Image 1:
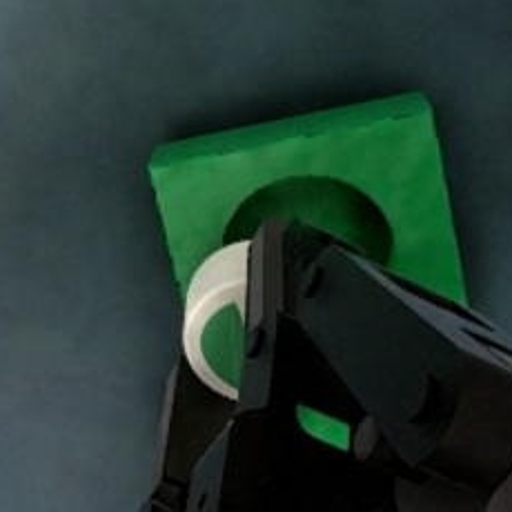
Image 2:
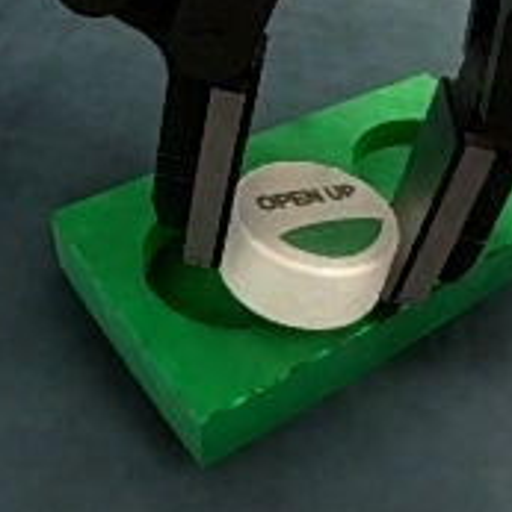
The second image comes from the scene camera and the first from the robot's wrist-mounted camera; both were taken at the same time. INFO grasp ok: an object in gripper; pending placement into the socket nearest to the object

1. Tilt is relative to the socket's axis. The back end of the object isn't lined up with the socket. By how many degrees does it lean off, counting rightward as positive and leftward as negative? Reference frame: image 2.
+8°
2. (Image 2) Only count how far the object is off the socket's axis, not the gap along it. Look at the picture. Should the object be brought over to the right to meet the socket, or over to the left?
left
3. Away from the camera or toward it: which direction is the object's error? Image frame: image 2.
Toward the camera.
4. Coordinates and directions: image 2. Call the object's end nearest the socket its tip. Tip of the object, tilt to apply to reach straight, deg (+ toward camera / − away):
-4°
